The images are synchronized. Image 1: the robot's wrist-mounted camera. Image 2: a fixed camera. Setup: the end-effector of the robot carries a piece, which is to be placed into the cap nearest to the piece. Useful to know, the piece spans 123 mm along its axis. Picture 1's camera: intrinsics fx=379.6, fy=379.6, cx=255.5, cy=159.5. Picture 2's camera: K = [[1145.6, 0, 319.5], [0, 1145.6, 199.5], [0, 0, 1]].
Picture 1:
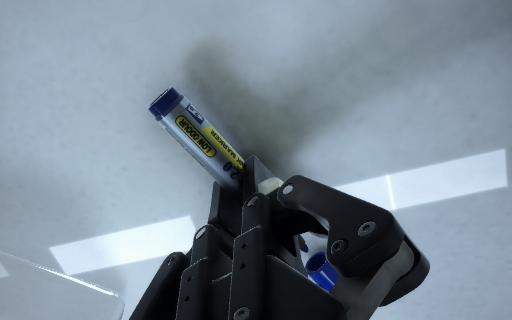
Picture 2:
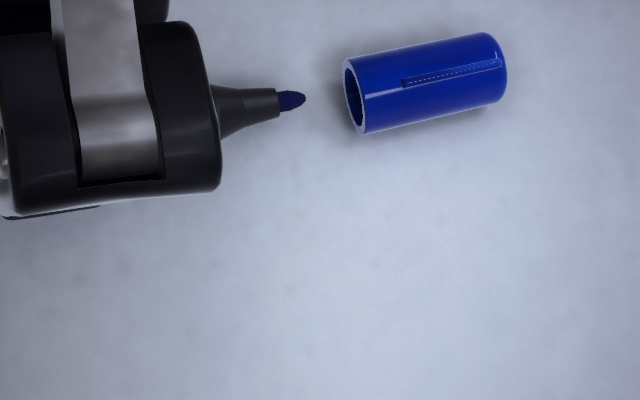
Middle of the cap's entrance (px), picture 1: [316, 262]
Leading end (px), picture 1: [307, 251]
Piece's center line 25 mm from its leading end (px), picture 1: [282, 225]
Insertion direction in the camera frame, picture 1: [0.63, 0.72, 0.28]
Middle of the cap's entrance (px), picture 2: [353, 97]
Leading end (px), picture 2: [305, 97]
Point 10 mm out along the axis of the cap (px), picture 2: [311, 106]
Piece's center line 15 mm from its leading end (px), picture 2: [241, 108]
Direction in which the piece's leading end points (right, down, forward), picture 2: [0.95, -0.18, 0.24]
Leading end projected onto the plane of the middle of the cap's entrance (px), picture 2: [352, 87]
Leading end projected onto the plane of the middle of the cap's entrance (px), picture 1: [318, 263]
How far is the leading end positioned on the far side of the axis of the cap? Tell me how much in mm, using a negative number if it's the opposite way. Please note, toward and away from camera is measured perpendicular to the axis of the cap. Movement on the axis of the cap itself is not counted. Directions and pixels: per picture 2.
-0.9
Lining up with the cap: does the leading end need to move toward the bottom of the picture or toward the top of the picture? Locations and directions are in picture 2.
Down
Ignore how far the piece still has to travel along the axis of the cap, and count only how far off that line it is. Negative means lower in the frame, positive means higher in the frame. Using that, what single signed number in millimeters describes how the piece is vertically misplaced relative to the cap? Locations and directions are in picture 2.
+2.2 mm
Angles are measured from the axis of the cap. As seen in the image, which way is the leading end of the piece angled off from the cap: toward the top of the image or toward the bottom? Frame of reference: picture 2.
bottom
